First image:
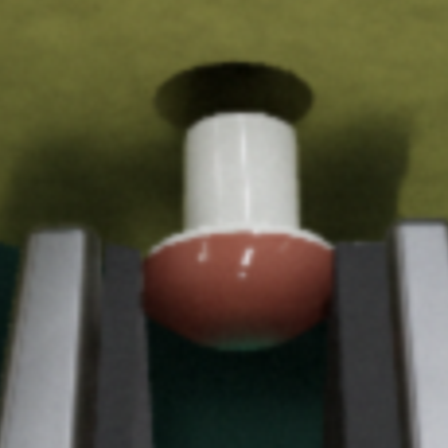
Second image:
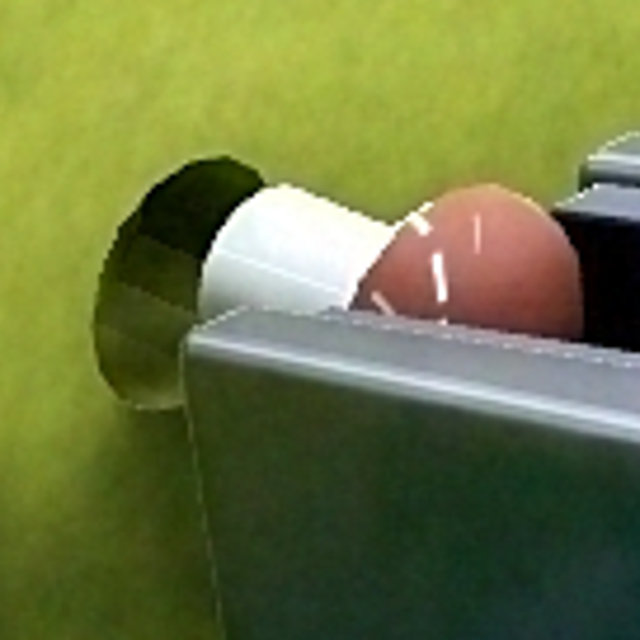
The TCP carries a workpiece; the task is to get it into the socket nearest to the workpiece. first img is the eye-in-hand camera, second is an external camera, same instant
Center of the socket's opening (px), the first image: [233, 100]
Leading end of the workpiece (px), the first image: [240, 138]
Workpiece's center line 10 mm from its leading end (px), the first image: [242, 292]
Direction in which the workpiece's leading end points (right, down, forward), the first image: [-0.06, -0.83, 0.56]
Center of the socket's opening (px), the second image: [187, 284]
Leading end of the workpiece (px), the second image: [262, 273]
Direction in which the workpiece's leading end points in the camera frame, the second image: [-0.63, -0.33, 0.70]
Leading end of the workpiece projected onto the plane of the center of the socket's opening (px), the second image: [196, 244]
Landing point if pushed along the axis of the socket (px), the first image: [240, 89]

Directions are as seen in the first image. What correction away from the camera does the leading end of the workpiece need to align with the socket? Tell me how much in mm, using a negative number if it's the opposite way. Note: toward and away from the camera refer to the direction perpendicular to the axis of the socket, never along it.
2

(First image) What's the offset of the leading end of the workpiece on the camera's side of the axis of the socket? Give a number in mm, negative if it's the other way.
2

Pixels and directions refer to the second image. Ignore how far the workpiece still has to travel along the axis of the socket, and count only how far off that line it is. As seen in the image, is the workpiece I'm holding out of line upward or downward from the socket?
upward

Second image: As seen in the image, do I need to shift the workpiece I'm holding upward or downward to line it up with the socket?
downward
